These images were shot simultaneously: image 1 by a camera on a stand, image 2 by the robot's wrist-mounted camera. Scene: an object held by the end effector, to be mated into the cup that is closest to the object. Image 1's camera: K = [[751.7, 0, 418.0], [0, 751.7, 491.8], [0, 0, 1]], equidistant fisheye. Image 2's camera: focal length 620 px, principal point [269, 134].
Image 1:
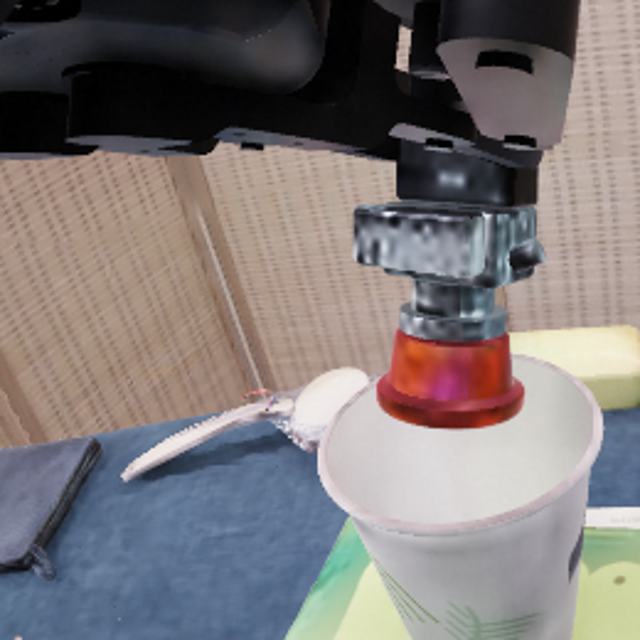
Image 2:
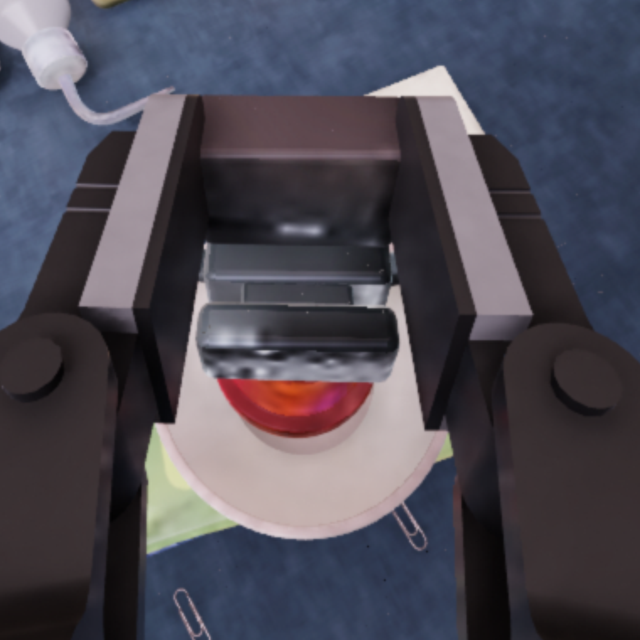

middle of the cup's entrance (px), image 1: [457, 428]
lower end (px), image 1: [450, 405]
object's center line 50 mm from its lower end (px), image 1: [456, 204]
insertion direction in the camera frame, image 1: [0.20, 0.74, 0.64]
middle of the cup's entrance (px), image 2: [300, 358]
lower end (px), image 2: [295, 354]
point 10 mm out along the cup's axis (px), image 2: [299, 355]
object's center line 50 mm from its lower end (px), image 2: [297, 234]
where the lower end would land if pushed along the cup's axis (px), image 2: [295, 356]
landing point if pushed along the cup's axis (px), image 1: [454, 427]
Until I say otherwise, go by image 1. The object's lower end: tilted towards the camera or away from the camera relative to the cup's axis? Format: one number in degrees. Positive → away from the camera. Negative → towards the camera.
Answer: -14
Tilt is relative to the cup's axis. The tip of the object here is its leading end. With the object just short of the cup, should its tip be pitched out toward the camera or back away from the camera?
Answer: Back away from the camera
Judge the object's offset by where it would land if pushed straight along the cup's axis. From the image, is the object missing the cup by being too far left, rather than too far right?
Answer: Yes
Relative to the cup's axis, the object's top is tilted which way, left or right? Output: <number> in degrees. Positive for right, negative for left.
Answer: 13
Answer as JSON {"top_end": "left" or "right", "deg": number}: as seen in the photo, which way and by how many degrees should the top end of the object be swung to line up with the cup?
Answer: {"top_end": "left", "deg": 13}
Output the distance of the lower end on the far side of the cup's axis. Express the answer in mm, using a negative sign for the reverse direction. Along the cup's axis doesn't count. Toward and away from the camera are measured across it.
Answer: 0.8
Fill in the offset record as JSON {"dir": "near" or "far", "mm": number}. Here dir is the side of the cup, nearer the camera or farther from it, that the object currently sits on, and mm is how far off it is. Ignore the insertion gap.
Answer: {"dir": "far", "mm": 0.8}
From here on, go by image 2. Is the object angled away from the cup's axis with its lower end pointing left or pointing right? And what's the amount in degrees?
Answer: left, 3°
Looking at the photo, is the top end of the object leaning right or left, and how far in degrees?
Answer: Right, 3°
